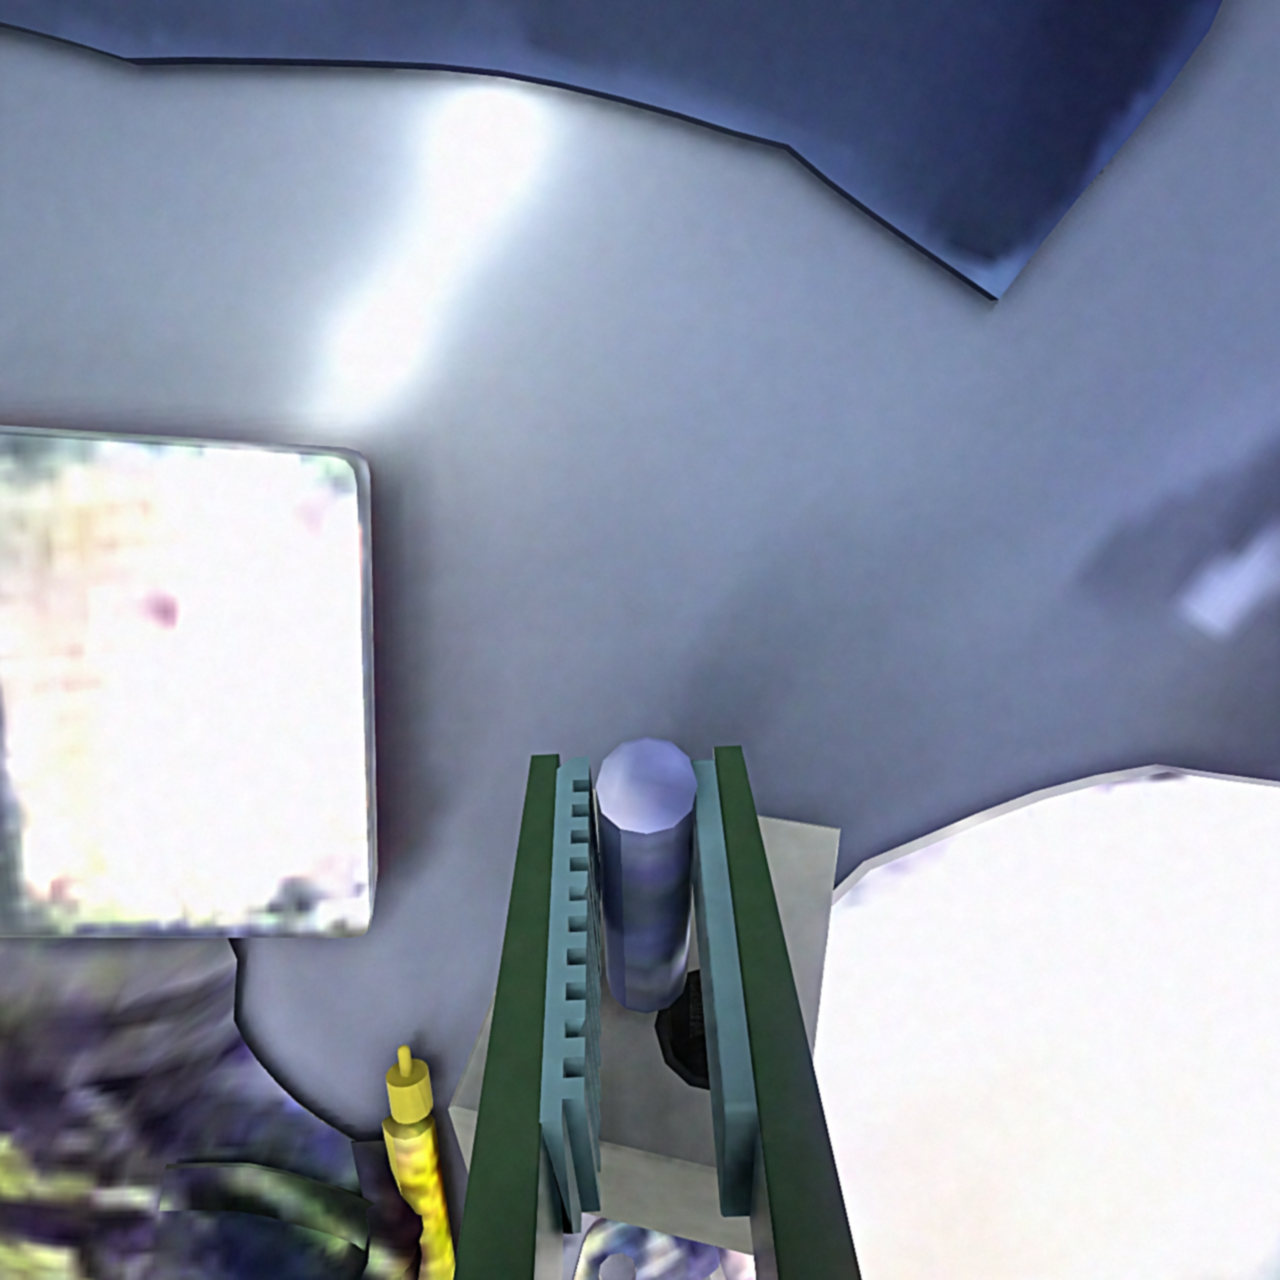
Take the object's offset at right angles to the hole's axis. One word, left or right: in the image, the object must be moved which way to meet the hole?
right
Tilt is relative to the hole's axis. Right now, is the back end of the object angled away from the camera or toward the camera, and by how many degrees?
Toward the camera, 3 degrees
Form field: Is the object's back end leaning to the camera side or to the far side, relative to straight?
The back end leans 3° to the camera side.
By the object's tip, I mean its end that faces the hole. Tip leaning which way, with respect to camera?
Away from the camera.
